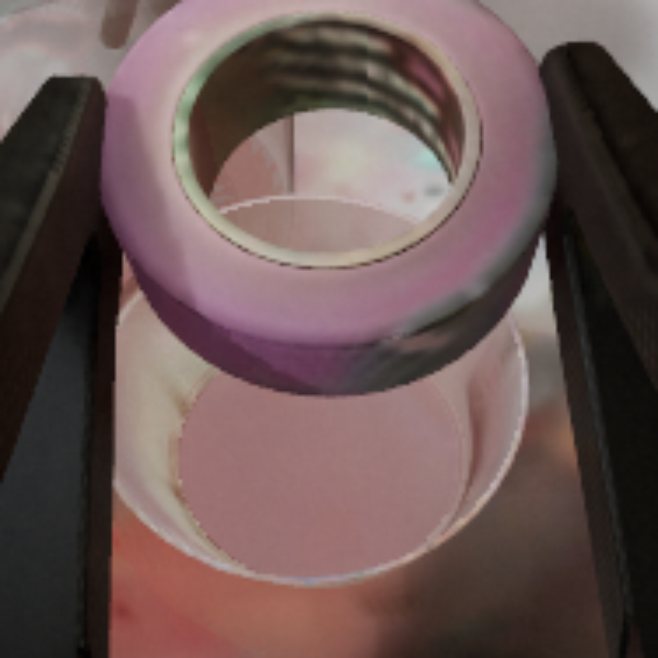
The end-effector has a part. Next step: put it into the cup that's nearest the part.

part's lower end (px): (331, 208)
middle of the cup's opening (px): (304, 379)
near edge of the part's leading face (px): (353, 397)
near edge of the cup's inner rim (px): (324, 578)
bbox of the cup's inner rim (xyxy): [91, 198, 520, 574]
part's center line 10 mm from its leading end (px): (328, 165)
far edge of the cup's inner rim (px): (288, 198)
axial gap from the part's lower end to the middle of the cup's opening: 32 mm
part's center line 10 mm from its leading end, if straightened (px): (329, 167)
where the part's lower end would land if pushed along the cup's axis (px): (336, 307)
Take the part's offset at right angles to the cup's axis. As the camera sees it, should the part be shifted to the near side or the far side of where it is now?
the near side
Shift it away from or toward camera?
Toward
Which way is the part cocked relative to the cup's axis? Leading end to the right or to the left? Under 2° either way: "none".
none
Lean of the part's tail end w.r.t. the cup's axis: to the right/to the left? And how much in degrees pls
0°
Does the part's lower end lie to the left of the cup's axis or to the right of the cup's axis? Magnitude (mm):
5 mm right
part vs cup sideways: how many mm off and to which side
5 mm, right
